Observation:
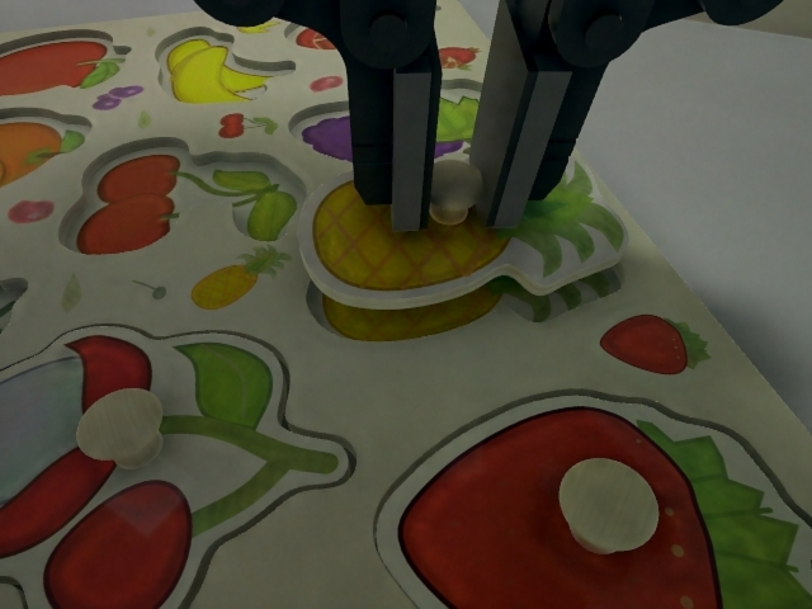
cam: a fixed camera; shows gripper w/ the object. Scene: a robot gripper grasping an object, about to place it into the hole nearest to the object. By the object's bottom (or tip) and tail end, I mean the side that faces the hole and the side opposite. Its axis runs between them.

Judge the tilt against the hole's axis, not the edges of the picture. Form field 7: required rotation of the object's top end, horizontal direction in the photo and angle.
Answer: Left, 6°

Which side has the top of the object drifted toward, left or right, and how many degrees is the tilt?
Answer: Right, 6°

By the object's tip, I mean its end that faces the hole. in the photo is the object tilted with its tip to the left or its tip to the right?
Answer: left

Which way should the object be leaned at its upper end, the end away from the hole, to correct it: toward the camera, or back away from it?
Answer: Back away from it

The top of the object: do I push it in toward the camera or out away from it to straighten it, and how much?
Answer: Out away from the camera, 11 degrees

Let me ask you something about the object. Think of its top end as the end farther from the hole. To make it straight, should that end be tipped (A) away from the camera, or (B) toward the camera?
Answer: A
